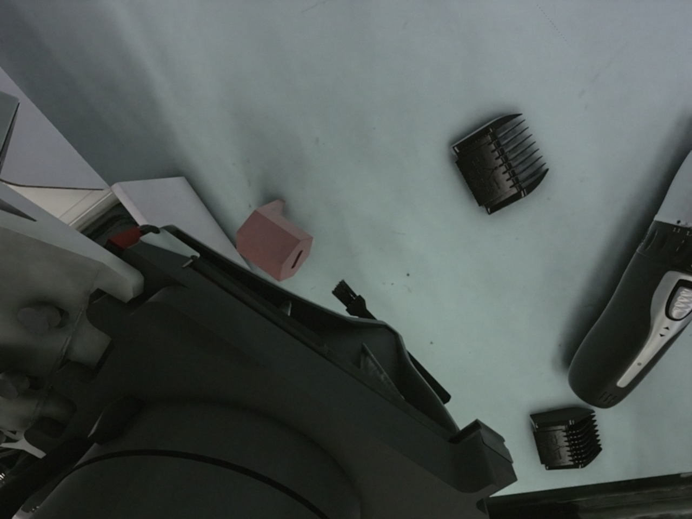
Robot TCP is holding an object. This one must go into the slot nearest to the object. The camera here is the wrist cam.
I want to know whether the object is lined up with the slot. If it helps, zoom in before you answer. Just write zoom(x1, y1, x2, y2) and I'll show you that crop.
zoom(260, 210, 390, 340)
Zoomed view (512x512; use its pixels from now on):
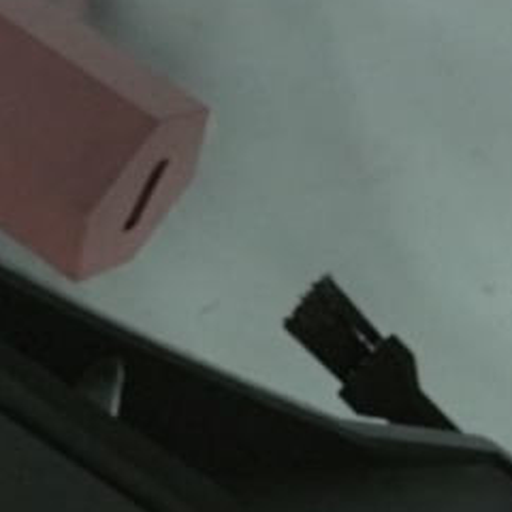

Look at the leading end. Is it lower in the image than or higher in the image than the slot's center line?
Higher

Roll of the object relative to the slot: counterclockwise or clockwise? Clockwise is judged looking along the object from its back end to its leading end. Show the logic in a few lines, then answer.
Across its leading end, its midline runs from (281, 320) to (319, 271)
Matched to the slot, that would run from (275, 323) to (324, 268)
So it's rolled about 15° counterclockwise
Answer: Counterclockwise

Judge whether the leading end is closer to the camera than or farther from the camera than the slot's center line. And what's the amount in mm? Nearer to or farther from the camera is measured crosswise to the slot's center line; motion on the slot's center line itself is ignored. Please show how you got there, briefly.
Leading end at (299, 296), slot at (145, 195)
Gap along the axis ≈ 27.9 mm
Pushed straight in, it lands at (140, 186)
Its miss has a component of 9.9 px closer to the camera
Scale that way ≈ 2.27 px/mm
Offset = 9.9 / 2.27 = 4.4 mm
Answer: 4.4 mm closer

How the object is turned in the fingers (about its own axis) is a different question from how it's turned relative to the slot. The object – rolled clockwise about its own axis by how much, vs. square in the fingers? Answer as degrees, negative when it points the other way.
-15

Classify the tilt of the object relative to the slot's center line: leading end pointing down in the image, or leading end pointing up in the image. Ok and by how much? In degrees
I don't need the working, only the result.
11° up

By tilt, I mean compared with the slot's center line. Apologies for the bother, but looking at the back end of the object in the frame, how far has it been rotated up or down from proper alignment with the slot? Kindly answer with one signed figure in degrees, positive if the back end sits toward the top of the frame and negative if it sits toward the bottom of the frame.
-11°

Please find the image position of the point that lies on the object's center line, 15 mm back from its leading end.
(375, 375)

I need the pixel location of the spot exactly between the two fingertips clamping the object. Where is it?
(439, 459)

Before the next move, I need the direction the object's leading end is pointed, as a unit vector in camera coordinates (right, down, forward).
[-0.69, -0.70, 0.21]

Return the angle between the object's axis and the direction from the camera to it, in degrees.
80

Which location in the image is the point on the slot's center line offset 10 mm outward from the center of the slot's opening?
(200, 233)

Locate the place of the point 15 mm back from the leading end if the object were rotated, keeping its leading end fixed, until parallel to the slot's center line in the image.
(390, 358)
